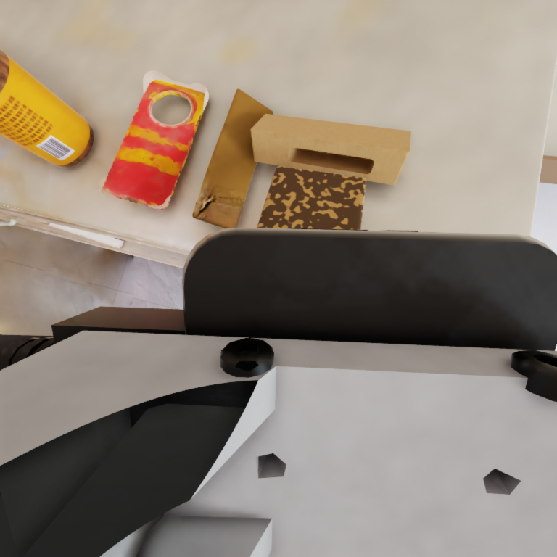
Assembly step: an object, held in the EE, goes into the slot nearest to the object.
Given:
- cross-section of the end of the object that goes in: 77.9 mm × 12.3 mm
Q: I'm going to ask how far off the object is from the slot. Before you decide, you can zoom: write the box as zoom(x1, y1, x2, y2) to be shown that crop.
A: zoom(270, 110, 420, 260)
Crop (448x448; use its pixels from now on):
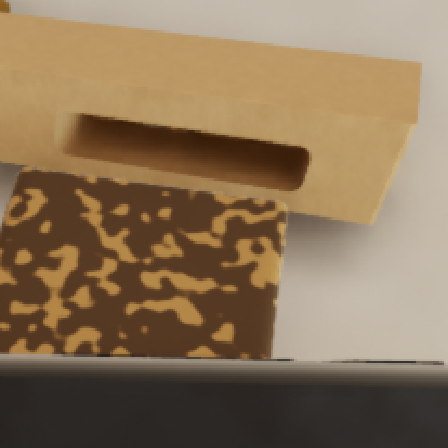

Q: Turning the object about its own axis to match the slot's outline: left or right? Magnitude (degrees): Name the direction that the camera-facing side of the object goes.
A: Left, 3 degrees

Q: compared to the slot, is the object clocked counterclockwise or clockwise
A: clockwise

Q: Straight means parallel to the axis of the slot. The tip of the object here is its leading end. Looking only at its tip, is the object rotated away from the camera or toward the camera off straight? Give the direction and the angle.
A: Toward the camera, 10°

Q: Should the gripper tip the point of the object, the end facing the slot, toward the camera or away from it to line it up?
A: Away from it

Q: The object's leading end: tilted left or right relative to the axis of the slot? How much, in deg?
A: Left, 9 degrees

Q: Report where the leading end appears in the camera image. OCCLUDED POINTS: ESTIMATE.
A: [149, 194]

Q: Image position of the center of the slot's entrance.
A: [175, 150]

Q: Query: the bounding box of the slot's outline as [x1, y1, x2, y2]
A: [54, 109, 314, 193]

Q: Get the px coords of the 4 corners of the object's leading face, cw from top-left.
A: [21, 161], [289, 198], [277, 228], [23, 191]

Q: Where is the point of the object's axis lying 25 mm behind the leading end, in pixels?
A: [134, 262]

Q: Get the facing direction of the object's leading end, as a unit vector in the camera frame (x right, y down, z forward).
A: [0.23, -0.91, 0.36]

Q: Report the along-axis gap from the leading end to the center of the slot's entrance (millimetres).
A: 26.3 mm

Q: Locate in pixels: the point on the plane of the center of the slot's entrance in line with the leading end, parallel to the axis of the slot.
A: [170, 149]
